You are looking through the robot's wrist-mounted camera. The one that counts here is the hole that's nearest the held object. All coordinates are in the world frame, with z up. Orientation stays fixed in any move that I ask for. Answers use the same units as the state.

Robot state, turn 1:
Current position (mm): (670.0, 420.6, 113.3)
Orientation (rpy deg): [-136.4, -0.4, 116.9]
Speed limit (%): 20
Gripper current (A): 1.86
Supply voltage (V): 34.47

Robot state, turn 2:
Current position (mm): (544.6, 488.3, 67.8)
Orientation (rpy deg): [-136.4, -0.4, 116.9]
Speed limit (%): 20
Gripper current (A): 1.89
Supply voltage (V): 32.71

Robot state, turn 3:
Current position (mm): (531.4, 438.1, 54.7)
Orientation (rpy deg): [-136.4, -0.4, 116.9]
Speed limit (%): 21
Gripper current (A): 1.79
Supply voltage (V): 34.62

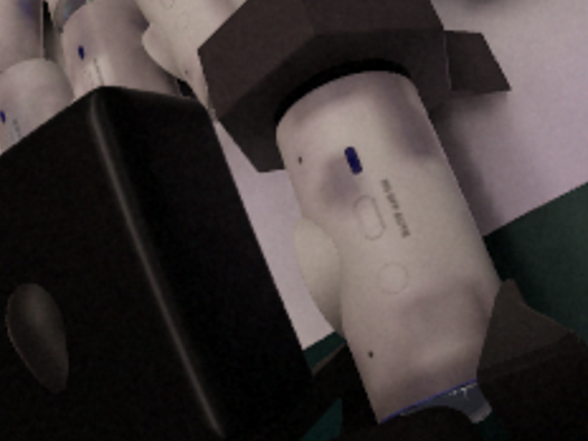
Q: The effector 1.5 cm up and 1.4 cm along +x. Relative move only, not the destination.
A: (14.0, 0.0, 15.0)
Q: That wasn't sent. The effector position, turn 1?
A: (670.0, 420.6, 113.3)
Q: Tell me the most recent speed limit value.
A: 21%
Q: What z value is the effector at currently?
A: 54.7 mm
